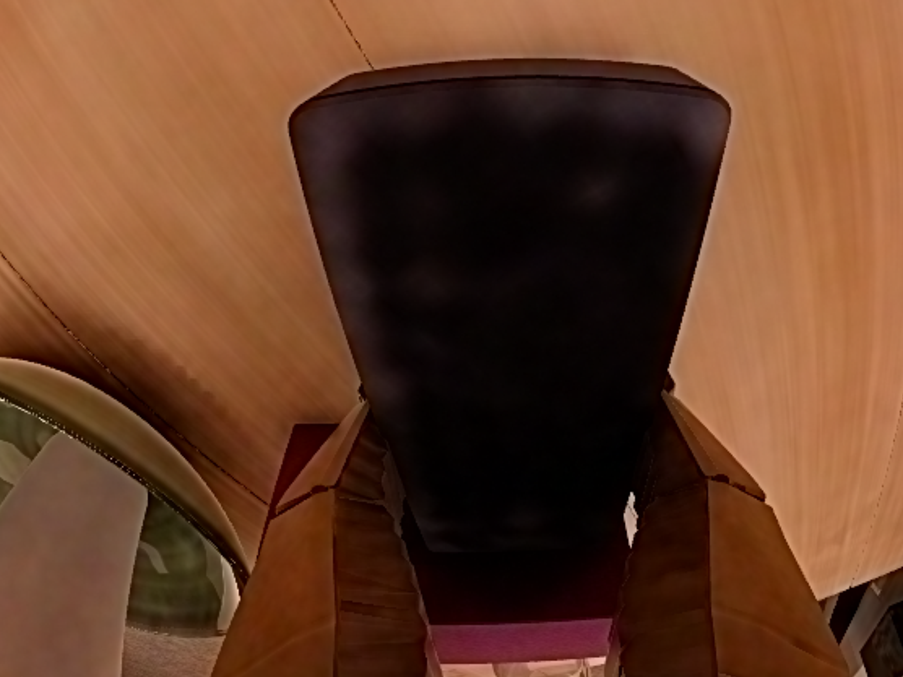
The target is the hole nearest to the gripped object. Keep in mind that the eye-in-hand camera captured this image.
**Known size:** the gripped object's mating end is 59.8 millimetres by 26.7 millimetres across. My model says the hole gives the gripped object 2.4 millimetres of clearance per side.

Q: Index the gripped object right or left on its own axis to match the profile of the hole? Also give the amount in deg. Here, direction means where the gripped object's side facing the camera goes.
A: right, 1°
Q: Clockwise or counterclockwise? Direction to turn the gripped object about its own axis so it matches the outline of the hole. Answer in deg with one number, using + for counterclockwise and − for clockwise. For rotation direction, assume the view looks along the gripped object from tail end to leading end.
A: 1
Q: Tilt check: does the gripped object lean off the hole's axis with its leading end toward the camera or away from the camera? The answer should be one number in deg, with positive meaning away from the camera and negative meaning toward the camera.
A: 1
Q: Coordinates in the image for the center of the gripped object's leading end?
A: (520, 516)
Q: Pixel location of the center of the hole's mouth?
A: (414, 523)
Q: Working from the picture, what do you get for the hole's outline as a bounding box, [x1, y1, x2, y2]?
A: [315, 484, 514, 563]
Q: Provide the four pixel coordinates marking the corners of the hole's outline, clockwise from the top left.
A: (330, 485), (510, 484), (514, 563), (315, 563)
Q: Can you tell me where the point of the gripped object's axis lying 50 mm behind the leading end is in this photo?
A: (515, 409)
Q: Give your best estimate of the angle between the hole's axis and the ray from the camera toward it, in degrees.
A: 34°
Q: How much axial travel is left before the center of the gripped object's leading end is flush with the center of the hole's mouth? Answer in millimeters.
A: 4.3 mm
